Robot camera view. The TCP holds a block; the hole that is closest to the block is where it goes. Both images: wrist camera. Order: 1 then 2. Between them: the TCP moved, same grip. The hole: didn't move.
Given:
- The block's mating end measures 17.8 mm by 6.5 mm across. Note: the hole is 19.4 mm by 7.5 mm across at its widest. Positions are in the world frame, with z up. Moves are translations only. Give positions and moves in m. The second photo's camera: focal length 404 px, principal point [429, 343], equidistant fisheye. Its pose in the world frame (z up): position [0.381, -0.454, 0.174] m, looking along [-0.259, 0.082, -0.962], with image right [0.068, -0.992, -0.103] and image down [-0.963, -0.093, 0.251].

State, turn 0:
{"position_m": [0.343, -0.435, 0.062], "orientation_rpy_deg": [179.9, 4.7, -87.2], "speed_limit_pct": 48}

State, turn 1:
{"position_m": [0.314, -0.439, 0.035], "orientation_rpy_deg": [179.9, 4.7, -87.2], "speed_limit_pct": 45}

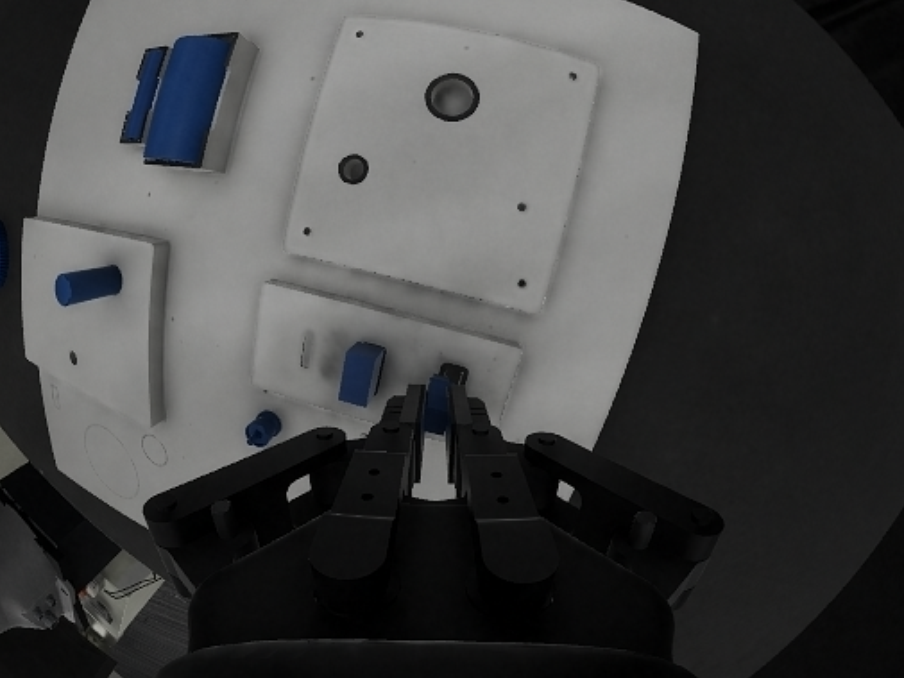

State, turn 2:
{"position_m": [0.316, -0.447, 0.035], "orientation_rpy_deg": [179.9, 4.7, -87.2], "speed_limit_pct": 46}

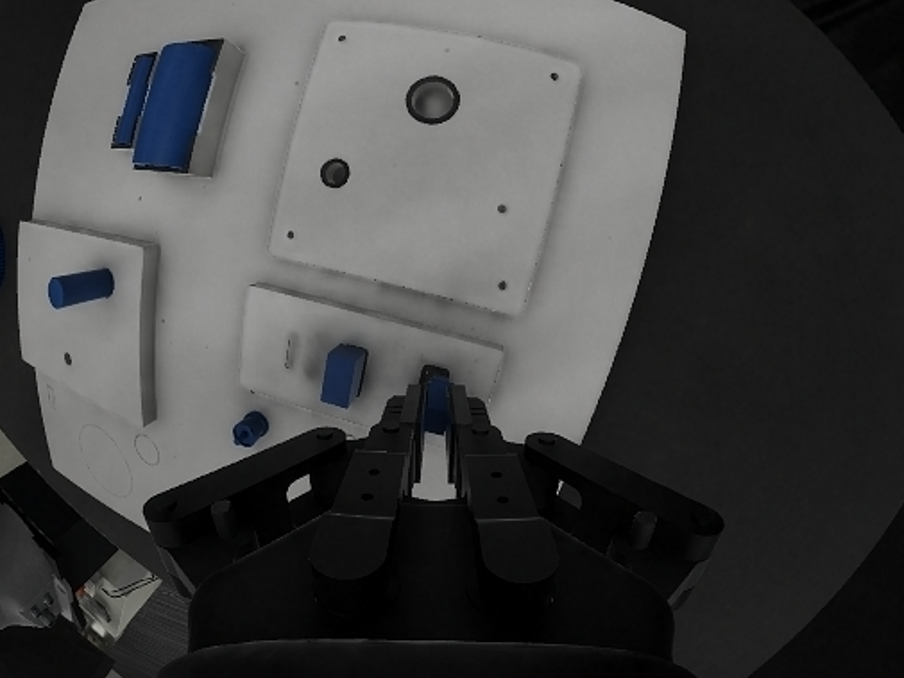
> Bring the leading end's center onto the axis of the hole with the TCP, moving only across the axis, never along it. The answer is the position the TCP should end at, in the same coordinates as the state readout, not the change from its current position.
[0.316, -0.445, 0.035]

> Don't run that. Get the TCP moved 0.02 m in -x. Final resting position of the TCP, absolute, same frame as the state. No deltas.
[0.296, -0.447, 0.035]
